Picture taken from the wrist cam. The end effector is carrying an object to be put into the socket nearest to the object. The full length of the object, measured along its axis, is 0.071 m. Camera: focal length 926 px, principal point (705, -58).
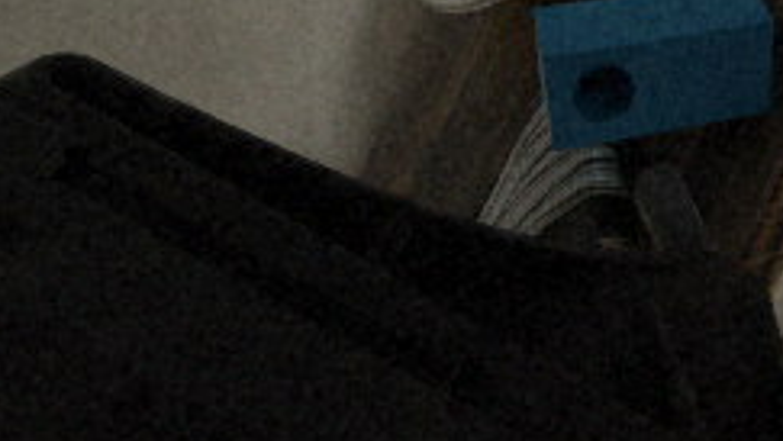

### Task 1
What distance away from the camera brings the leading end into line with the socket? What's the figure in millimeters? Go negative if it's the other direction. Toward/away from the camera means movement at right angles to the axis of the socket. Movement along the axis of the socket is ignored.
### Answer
-4.5
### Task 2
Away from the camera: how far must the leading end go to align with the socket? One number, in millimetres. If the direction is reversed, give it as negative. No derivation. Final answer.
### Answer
-4.5
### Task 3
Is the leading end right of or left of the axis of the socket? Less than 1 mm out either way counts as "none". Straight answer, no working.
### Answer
right
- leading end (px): (653, 180)
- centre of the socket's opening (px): (603, 93)
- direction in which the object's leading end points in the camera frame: [-0.39, -0.50, 0.78]
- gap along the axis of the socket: 28.2 mm
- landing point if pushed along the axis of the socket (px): (628, 101)
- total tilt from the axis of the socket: 9.0 deg
